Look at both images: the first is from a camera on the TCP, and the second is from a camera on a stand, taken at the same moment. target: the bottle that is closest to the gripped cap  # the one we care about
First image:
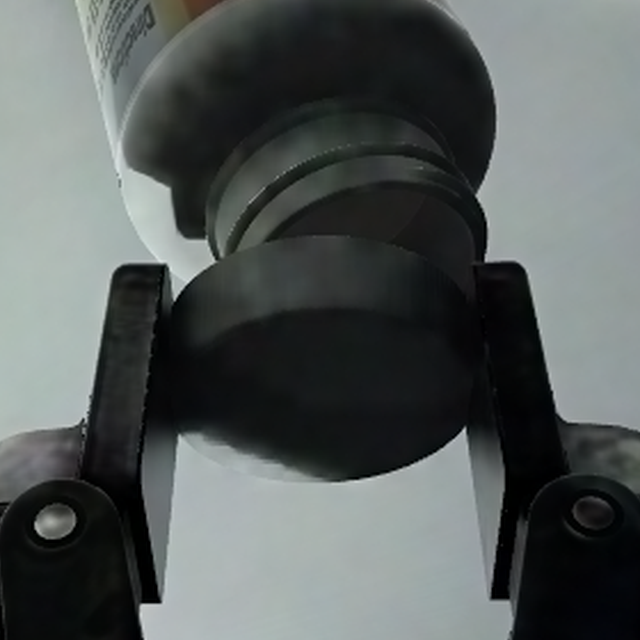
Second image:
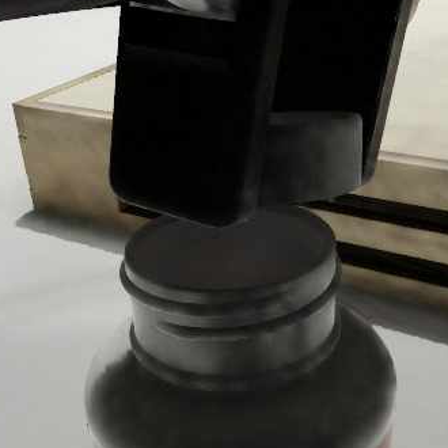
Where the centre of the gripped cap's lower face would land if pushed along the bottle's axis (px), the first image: x=308, y=306
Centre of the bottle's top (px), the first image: x=363, y=283
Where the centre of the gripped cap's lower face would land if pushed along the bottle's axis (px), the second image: x=239, y=219
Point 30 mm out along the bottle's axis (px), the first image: x=433, y=453
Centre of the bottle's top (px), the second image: x=228, y=240

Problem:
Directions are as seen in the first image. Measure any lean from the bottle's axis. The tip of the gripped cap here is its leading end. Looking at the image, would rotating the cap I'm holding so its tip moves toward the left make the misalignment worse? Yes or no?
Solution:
No
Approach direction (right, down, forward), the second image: [0.09, 0.81, 0.57]

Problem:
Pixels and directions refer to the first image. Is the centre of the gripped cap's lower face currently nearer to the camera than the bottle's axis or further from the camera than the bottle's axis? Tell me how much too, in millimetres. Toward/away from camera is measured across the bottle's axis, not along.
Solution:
0.3 mm further
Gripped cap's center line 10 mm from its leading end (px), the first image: x=321, y=398

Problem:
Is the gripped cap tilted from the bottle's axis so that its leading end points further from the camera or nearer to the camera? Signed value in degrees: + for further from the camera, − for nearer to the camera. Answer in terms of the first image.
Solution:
-3

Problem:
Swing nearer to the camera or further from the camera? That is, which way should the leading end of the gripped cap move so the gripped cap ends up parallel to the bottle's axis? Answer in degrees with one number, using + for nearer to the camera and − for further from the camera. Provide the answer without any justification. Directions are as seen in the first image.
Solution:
-3
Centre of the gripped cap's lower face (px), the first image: x=319, y=335
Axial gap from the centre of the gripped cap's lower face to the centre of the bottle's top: 5.6 mm
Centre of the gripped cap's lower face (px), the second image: x=237, y=188
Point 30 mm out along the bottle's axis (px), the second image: x=216, y=48

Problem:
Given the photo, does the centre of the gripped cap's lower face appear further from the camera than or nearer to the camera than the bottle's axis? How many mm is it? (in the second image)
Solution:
7.8 mm further
